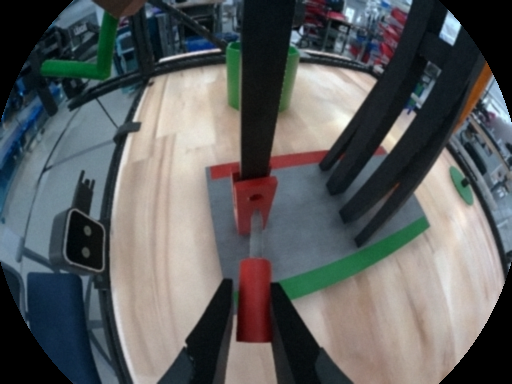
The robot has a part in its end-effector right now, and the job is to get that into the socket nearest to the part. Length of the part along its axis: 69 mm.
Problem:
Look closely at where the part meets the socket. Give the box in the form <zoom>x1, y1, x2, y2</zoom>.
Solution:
<zoom>210, 170, 310, 270</zoom>
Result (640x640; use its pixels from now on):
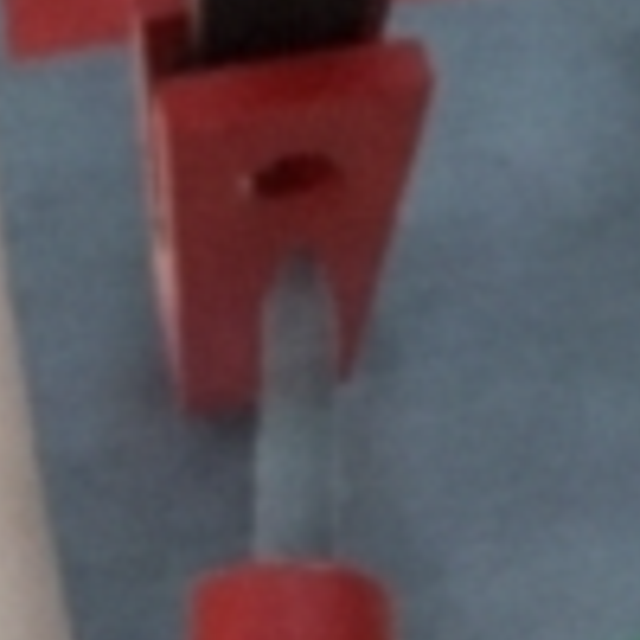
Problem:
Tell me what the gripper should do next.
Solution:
Swing the part's back end 13° right and 17° to the far side, pivoting on its leading end. Move the part 1 mm right and 5 mm to the near side. Then slide it straight in.
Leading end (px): (301,251)
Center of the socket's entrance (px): (295,183)
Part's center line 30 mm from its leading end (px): (295,563)
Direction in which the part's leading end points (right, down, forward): [0.02, -0.70, 0.71]
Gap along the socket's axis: 4 mm
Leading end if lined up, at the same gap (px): (306,222)
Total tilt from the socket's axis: 21°
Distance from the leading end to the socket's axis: 5 mm
